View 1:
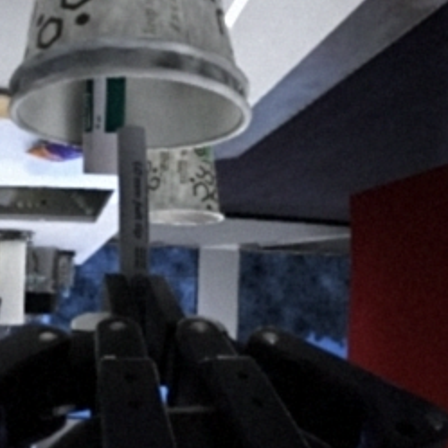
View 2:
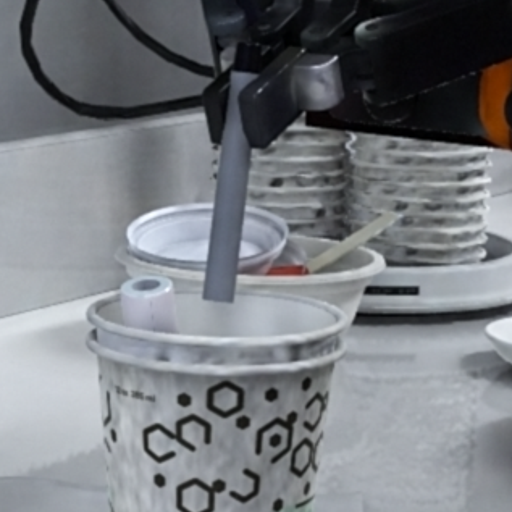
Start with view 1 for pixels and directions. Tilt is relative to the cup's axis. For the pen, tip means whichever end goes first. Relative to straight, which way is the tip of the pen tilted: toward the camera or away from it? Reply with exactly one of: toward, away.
away
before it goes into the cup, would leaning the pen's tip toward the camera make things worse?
no
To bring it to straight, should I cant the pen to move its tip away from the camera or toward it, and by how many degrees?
Tip toward the camera, 9°
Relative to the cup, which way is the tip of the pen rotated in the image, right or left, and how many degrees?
Left, 2 degrees
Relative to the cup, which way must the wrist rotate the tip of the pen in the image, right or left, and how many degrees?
Right, 2 degrees
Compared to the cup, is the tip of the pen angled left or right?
Left.
